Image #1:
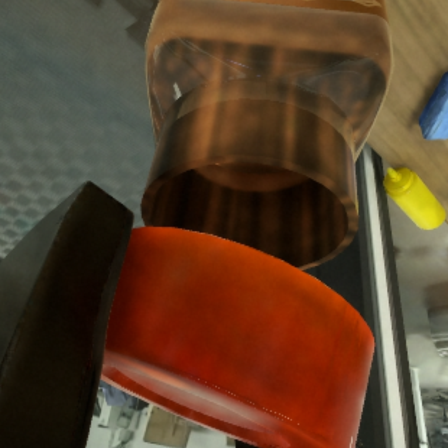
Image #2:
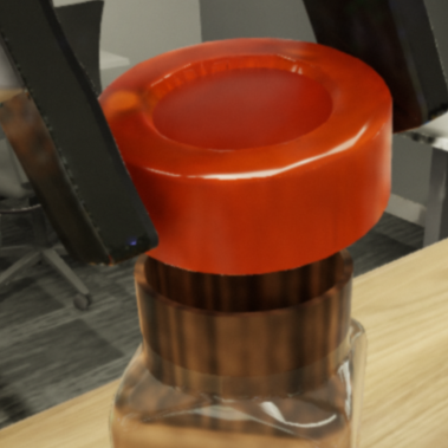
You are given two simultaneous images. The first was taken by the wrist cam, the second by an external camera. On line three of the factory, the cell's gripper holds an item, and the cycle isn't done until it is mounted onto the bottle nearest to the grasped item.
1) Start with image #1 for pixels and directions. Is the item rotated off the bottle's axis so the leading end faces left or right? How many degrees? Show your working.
Leading end at [226, 310]
10 mm back along its center line: [203, 372]
If it were straight, that would be at [219, 376]
The difference has a component of 15.7 px left
At about 6.83 px/mm, that's 15.7 / 6.83 = 2.3 mm
Its rear end leans asin(2.3 / 10) = 13° that way, so its leading end points right
Answer: 13° right
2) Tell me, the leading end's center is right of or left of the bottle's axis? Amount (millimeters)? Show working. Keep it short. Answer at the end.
Leading end at [226, 310], bottle at [244, 228]
Gap along the axis ≈ 14.6 mm
Pushed straight on, it lands at [234, 232]
Its miss has a component of 9.5 px left
Scale that way ≈ 5.67 px/mm
Offset = 9.5 / 5.67 = 1.7 mm
Answer: 1.7 mm left
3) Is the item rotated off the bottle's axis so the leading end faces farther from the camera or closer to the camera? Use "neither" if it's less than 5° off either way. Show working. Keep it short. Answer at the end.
Leading end at [226, 310]
10 mm back along its center line: [203, 372]
If it were straight, that would be at [219, 376]
The difference has a component of 0.2 px closer to the camera
At about 1.35 px/mm, that's 0.2 / 1.35 = 0.1 mm
Its rear end leans asin(0.1 / 10) = 1° that way, so its leading end points farther from the camera
Answer: neither
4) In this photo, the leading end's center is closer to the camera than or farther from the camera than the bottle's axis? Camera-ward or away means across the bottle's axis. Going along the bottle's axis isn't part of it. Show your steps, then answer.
Image #1: leading end at [226, 310], bottle at [244, 228]
Image #2: leading end at [250, 186], bottle at [244, 263]
Let g be the gap along the axis, d the offset away from image #1's camera, and s the offset to the right in image #1
s ≈ -1.7 mm
In image #1 it looks 13.3 mm out along the axis: 0.85 g + 0.52 d + 0.01 s = 13.3
In image #2 it looks 1.5 mm across the axis (right is positive): 0.98 d + 0.2 s = 1.5
Solving: g = 14.5 mm, d = 1.9 mm
Answer: Farther
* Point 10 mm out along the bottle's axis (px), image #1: [239, 280]
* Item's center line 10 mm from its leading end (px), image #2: [244, 130]
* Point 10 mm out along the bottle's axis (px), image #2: [241, 208]
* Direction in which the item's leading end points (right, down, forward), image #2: [0.03, 0.71, 0.70]
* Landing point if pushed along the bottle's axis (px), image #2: [252, 268]
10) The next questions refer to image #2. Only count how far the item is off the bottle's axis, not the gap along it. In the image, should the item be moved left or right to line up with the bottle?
Left
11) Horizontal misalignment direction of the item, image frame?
right
